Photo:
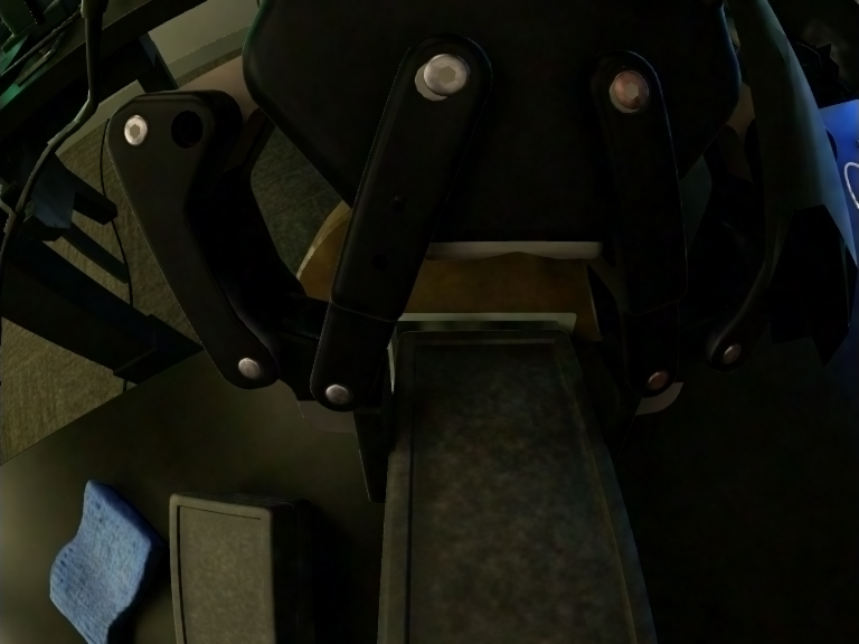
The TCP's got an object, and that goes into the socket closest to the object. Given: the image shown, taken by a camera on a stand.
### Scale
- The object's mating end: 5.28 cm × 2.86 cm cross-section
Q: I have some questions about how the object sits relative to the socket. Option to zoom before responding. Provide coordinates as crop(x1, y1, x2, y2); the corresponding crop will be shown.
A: crop(160, 154, 650, 644)
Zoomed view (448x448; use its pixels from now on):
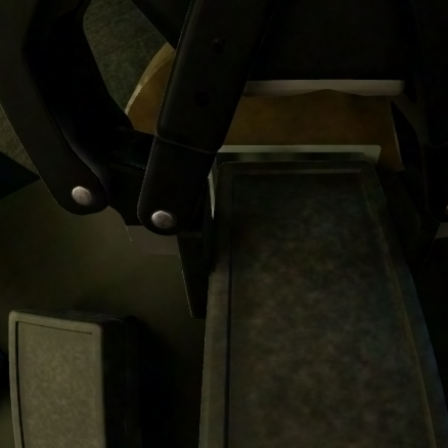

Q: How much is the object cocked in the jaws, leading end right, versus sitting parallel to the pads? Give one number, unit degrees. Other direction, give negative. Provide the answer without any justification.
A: 0.7

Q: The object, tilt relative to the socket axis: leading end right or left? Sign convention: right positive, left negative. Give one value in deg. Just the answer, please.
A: -0.7

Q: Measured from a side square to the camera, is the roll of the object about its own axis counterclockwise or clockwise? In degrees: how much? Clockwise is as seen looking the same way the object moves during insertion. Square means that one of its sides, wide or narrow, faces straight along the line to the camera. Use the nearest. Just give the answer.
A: 9.8° clockwise
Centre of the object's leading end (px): (294, 188)
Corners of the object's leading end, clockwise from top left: (219, 160), (370, 157), (355, 212), (224, 215)
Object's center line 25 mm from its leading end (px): (301, 245)
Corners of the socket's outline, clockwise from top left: (209, 152), (365, 151), (351, 209), (215, 211)
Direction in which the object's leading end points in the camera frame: [0.00, -0.63, 0.78]
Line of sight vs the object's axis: 45.1°
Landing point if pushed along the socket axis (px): (293, 182)
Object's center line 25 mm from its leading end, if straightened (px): (300, 245)
